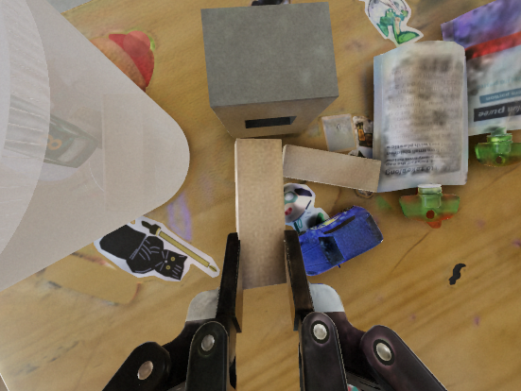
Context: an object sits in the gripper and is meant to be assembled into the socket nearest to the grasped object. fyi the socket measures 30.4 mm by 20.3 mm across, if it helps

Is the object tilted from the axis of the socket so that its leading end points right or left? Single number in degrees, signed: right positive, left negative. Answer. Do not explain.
4

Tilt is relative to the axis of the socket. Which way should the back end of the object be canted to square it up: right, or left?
It should be canted right.

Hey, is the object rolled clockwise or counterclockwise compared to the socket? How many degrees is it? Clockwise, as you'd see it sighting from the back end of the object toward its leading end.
10° clockwise

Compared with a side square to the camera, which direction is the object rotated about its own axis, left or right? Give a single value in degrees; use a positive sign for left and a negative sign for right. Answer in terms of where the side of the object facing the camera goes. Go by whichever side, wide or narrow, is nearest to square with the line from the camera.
-10

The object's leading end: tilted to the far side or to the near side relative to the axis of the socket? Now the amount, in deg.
4° to the far side

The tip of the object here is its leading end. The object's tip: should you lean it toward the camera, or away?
toward

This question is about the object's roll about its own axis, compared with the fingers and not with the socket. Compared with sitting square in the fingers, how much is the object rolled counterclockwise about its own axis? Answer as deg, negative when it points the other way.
-12

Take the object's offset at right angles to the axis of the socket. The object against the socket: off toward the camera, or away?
toward the camera

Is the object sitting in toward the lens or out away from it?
in

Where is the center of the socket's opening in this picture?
(269, 122)

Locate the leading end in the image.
(257, 141)

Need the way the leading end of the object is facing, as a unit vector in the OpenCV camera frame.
[-0.04, -1.00, 0.09]

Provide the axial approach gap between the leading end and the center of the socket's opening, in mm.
12

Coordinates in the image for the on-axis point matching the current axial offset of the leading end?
(271, 142)

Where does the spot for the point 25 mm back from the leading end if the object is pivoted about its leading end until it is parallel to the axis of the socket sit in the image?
(261, 185)

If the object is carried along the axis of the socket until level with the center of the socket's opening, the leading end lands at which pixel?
(255, 120)
